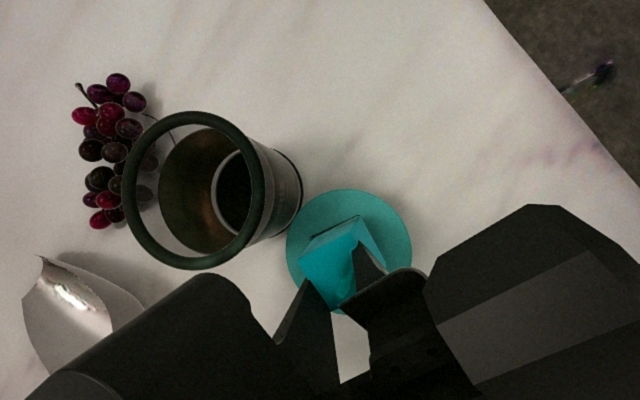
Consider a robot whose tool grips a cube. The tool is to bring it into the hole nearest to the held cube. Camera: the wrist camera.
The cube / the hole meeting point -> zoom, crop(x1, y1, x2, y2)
crop(250, 190, 390, 330)
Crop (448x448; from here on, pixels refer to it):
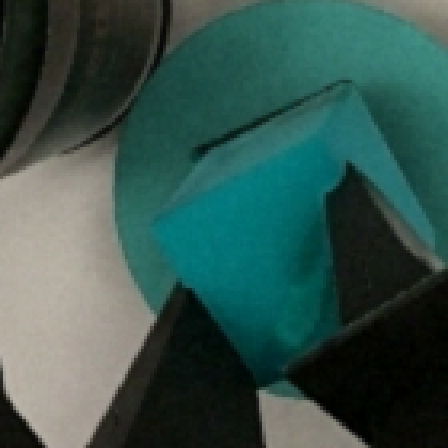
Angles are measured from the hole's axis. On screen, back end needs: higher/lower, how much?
Higher, 8°
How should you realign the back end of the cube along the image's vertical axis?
Tilt it up
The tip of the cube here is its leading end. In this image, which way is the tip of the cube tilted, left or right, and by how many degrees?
Right, 7 degrees
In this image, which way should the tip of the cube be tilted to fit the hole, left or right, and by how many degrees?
Left, 7 degrees
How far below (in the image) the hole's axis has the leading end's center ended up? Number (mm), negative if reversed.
-3.0
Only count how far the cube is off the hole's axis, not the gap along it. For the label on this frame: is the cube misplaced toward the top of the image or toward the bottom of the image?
Top
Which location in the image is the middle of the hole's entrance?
[306, 199]
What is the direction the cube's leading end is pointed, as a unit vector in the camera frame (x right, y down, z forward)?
[0.30, -0.15, 0.94]
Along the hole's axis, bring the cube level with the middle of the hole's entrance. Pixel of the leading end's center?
[321, 186]
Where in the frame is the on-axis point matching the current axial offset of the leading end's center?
[302, 207]
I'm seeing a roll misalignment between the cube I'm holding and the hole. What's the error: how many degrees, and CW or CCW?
3° CCW
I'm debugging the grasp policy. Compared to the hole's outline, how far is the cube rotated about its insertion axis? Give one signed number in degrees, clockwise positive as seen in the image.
-3°
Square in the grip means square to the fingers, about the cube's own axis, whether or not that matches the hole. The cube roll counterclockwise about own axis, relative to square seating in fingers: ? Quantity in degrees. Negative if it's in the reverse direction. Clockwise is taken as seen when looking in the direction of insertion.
-9
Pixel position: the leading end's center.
[317, 194]
